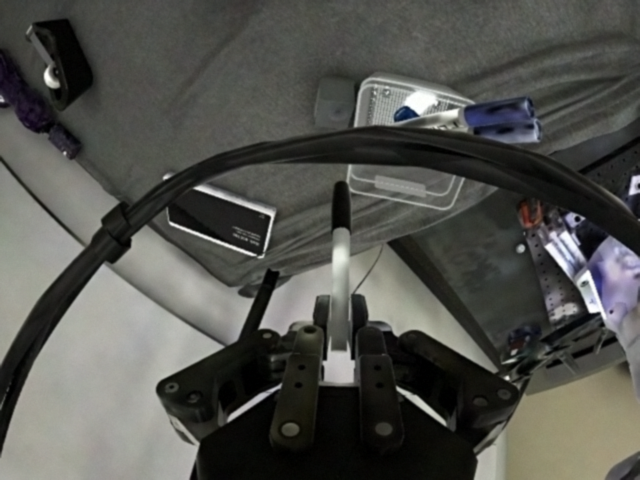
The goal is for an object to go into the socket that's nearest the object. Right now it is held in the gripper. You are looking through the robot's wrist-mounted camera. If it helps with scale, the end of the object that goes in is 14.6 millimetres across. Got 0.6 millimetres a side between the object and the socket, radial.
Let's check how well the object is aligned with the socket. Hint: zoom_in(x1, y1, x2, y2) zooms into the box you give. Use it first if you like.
zoom_in(270, 100, 440, 270)
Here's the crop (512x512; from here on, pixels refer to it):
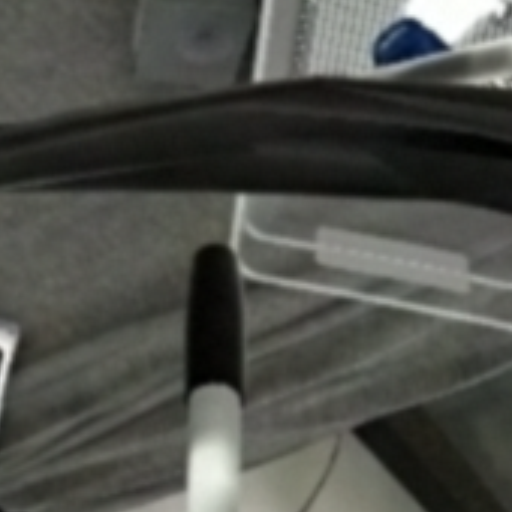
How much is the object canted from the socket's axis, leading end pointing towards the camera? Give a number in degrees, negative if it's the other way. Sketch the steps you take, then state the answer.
If it were straight, the object would be seen about 59° from end-on
It's seen about 39° from end-on
Its back end leans 59 - 39 = 20° towards the camera, so its leading end points away from the camera
Final answer: -20
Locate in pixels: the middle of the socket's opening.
[203, 45]
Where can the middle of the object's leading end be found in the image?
[215, 259]
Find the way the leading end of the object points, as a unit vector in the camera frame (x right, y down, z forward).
[0.06, -0.77, 0.64]
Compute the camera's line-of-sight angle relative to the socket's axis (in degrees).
45 degrees
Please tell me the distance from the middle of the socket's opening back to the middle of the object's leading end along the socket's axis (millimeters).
80.6 mm
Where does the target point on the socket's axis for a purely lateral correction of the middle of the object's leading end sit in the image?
[204, 255]
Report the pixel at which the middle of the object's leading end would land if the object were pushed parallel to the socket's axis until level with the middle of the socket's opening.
[212, 49]
